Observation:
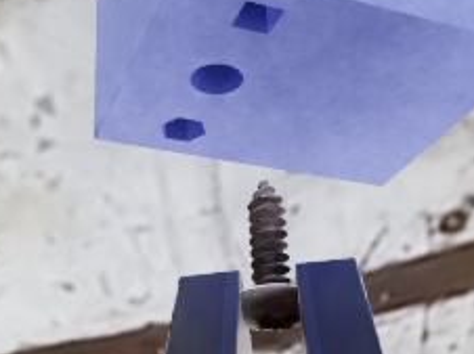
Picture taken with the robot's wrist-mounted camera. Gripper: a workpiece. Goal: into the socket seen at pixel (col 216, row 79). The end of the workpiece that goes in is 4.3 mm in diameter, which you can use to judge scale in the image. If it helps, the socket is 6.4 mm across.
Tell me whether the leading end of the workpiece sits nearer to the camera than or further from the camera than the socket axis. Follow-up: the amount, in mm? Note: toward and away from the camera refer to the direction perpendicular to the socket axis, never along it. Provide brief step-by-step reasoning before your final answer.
Leading end at (263, 182), socket at (216, 79)
Gap along the axis ≈ 15.3 mm
Pushed straight in, it lands at (257, 68)
Its miss has a component of 9.3 px nearer to the camera
Scale that way ≈ 4.79 px/mm
Offset = 9.3 / 4.79 = 1.9 mm
Answer: 1.9 mm nearer
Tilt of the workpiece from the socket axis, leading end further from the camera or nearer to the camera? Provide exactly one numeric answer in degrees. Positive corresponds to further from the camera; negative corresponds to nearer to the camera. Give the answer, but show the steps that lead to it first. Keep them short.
Leading end at (263, 182)
10 mm back along its center line: (269, 264)
If it were straight, that would be at (268, 264)
The difference has a component of 0.4 px nearer to the camera
At about 3.44 px/mm, that's 0.4 / 3.44 = 0.1 mm
Its rear end leans asin(0.1 / 10) = 1° that way, so its leading end points further from the camera
Answer: +1
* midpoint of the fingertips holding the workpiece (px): (277, 345)
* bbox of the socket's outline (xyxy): [190, 63, 243, 94]
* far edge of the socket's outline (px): (218, 94)
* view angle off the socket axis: 56°
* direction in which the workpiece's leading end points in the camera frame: [-0.06, -0.92, 0.38]
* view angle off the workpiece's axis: 62°
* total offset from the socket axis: 5.3 mm
